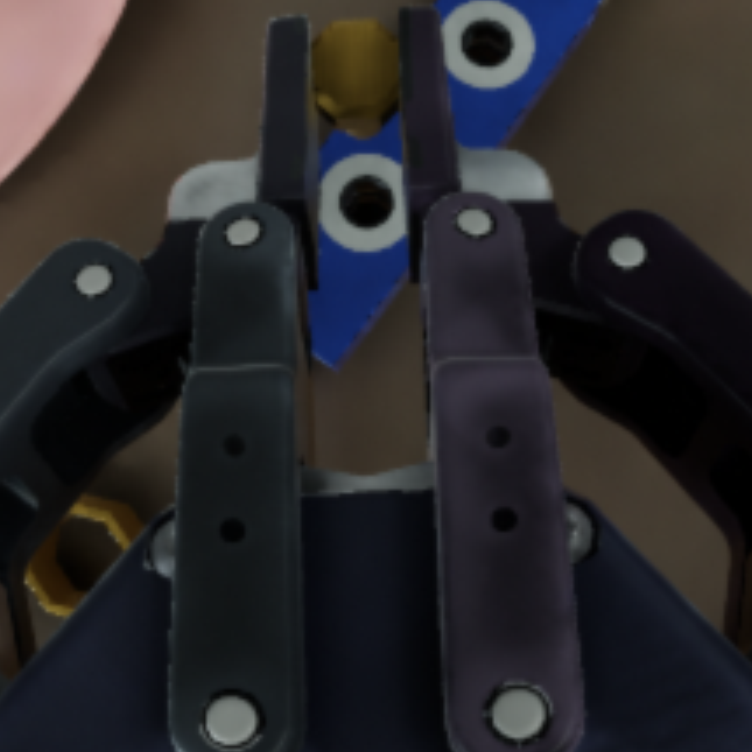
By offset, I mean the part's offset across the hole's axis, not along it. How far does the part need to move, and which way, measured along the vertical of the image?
8.9 mm toward the bottom

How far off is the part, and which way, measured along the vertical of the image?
8.9 mm toward the top

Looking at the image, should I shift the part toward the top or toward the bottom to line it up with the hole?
Shift it toward the bottom of the image.
